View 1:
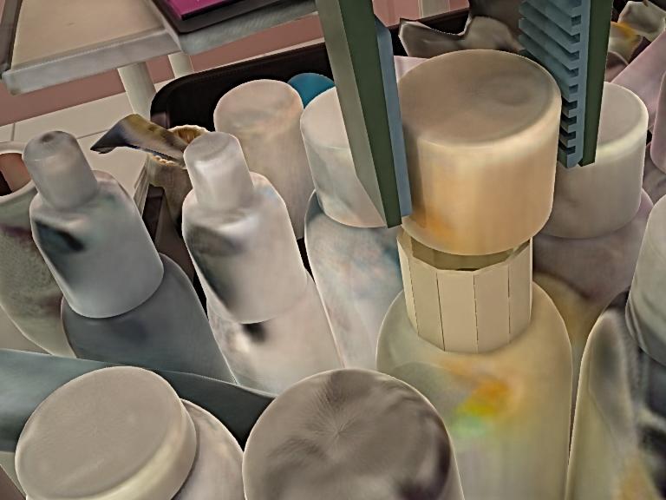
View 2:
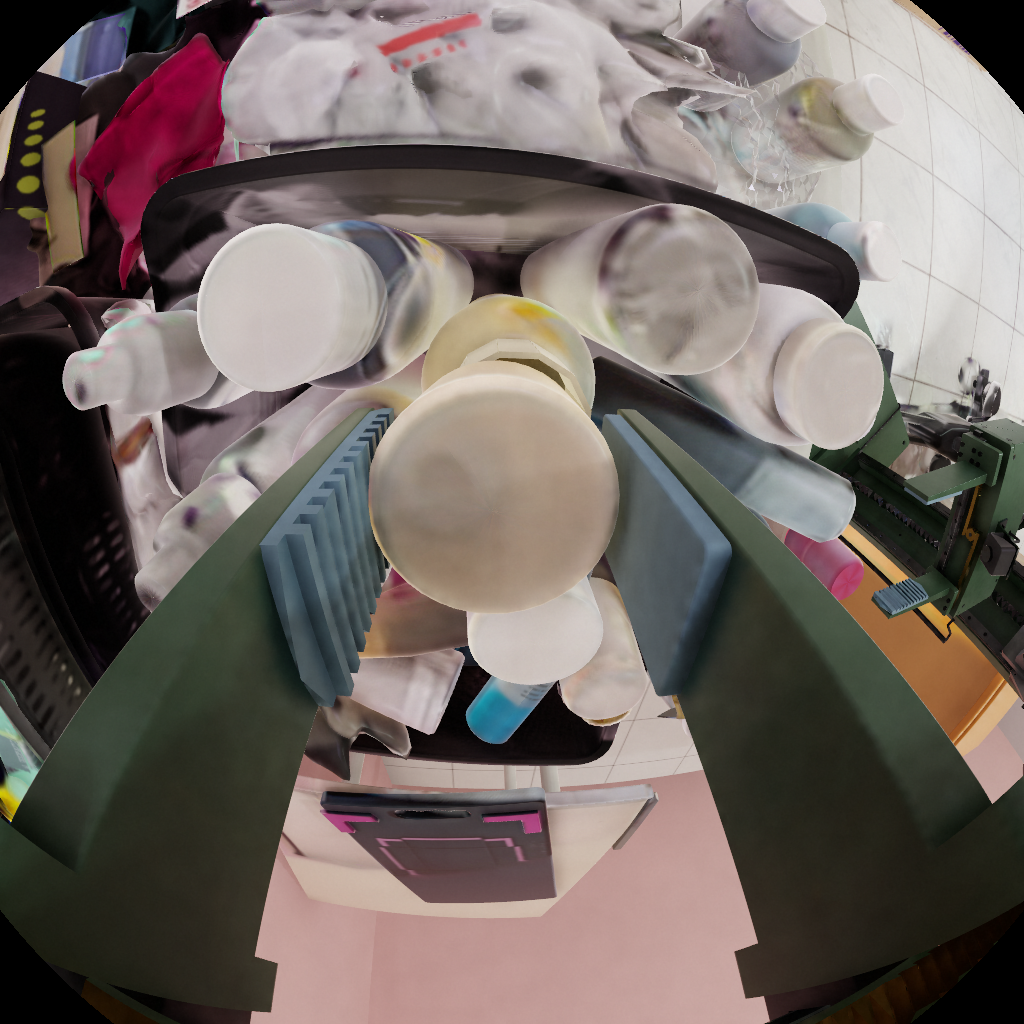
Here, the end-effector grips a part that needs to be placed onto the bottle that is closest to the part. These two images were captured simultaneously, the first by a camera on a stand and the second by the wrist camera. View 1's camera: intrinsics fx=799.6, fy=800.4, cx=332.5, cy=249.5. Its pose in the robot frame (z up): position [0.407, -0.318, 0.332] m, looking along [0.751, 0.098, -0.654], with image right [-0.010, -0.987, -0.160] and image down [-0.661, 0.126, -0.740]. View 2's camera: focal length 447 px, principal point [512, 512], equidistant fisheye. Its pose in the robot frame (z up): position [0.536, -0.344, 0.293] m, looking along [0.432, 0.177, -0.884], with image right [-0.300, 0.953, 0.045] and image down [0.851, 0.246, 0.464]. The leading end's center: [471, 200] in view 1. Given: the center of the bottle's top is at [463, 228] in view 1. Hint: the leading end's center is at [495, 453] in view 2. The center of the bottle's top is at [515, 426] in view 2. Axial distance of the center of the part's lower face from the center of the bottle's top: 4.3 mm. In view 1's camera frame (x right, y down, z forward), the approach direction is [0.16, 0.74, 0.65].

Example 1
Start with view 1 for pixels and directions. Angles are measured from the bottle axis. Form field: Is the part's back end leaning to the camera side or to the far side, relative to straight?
The back end leans 4° to the camera side.
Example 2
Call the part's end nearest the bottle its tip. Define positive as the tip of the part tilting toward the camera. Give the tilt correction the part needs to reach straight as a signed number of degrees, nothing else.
4
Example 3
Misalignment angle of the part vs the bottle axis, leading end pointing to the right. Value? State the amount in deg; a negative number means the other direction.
-2
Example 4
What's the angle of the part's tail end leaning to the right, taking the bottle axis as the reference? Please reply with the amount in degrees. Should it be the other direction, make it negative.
2
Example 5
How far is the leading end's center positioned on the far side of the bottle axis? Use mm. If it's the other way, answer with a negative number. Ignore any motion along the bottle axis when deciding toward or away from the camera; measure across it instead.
6
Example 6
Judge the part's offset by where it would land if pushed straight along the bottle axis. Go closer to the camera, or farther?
Closer.
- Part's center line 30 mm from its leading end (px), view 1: [471, 103]
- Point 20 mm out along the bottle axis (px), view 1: [459, 164]
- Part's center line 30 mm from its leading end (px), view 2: [496, 505]
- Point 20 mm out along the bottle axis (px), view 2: [521, 459]
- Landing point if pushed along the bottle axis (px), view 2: [495, 446]
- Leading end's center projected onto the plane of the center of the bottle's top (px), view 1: [472, 213]
